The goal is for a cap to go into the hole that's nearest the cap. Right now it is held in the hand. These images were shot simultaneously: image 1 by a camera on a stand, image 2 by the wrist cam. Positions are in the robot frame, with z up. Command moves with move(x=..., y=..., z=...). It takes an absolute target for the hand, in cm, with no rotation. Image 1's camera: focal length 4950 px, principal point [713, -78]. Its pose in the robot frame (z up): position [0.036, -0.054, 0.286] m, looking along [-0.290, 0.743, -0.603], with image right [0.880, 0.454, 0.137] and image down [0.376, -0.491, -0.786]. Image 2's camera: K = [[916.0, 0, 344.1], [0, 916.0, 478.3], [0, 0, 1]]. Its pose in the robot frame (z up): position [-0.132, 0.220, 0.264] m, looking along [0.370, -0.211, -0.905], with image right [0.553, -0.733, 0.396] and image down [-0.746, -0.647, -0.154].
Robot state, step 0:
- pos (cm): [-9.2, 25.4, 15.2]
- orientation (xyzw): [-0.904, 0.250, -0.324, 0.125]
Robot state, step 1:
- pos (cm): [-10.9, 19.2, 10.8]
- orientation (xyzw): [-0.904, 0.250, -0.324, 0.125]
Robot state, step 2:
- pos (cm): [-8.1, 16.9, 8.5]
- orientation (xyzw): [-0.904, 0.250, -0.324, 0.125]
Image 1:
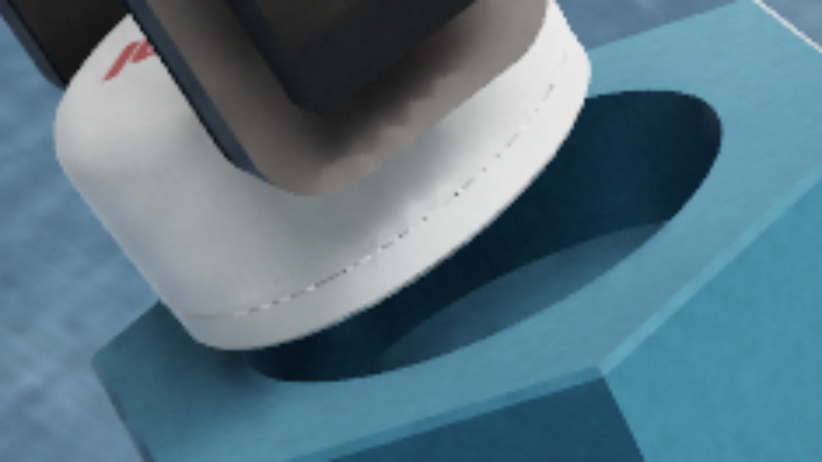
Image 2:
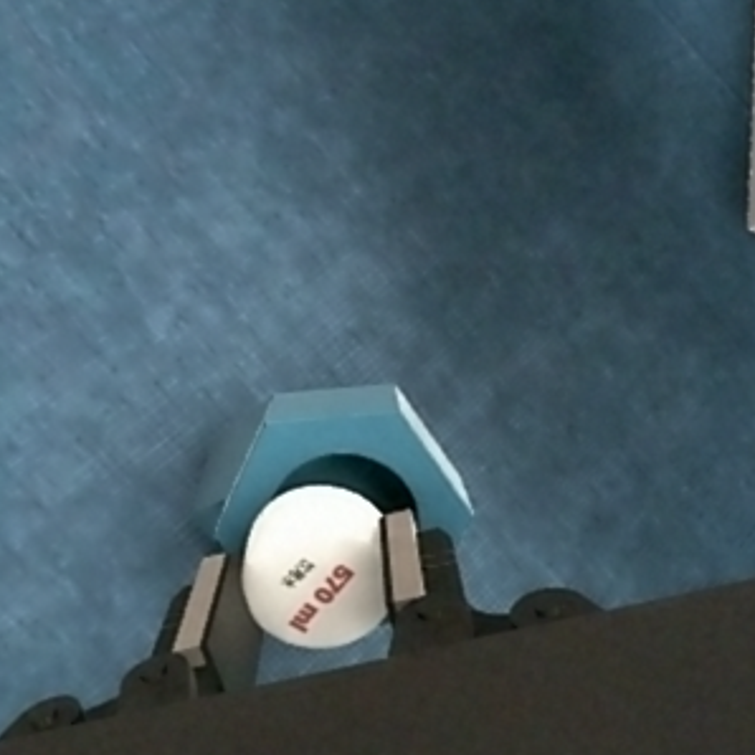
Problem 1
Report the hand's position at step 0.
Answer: [-9.2, 25.4, 15.2]
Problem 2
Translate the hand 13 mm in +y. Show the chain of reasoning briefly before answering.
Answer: Now at [-8.1, 16.9, 8.5]
Move by [0.0, 1.3, 0.0]
x: -8.1 + 0.0 = -8.1
y: 16.9 + 1.3 = 18.2
z: 8.5 + 0.0 = 8.5
Answer: move(x=-8.1, y=18.2, z=8.5)
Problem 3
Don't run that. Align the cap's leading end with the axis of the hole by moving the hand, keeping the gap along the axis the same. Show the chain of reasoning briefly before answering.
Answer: Now at [-8.1, 16.9, 8.5]
Move by [0.5, -0.1, 0.4]
x: -8.1 + 0.5 = -7.6
y: 16.9 - 0.1 = 16.8
z: 8.5 + 0.4 = 8.9
Answer: move(x=-7.6, y=16.8, z=8.9)
